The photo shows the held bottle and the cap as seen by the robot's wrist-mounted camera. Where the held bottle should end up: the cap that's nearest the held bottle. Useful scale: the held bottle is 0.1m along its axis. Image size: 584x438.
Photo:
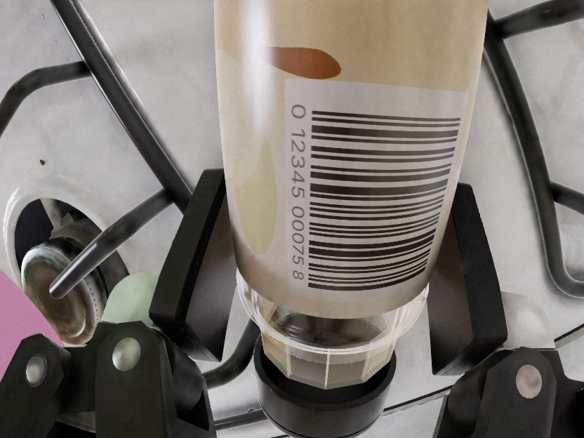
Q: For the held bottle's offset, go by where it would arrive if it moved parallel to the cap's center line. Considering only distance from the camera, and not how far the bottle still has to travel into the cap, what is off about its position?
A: It is too close to the camera
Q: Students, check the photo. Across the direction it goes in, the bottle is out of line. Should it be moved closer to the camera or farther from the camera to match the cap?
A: Farther
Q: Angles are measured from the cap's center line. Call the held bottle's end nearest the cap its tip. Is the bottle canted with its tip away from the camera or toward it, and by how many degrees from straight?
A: Tip away from the camera, 9°
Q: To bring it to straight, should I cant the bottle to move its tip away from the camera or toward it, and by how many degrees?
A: Tip toward the camera, 9°
